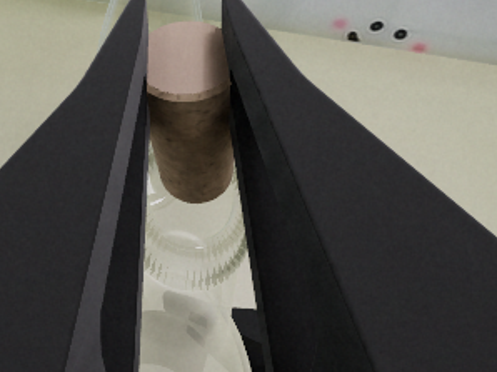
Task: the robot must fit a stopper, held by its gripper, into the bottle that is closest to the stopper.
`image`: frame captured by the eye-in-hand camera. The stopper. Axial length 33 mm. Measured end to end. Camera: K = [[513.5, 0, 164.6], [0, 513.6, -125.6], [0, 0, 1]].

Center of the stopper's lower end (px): (196, 170)
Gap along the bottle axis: 6 mm

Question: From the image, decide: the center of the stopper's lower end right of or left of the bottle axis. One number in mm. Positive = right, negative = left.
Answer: 1
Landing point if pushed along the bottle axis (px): (194, 183)
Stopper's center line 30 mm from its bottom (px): (187, 67)

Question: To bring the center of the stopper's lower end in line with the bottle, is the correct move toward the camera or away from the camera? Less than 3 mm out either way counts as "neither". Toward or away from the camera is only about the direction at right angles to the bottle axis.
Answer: neither

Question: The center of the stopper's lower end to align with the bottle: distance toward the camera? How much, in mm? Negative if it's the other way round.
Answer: 1
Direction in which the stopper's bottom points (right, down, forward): [0.09, 0.92, 0.38]
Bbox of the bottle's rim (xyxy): [144, 139, 239, 238]
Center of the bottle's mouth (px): (191, 185)

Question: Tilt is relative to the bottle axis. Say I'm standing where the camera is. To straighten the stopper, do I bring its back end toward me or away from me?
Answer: Toward

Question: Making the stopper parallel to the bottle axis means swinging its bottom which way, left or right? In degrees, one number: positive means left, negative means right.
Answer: 10

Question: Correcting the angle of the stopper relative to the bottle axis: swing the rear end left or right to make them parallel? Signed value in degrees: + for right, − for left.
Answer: 10
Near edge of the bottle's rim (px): (183, 237)
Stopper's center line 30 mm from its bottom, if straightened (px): (210, 86)
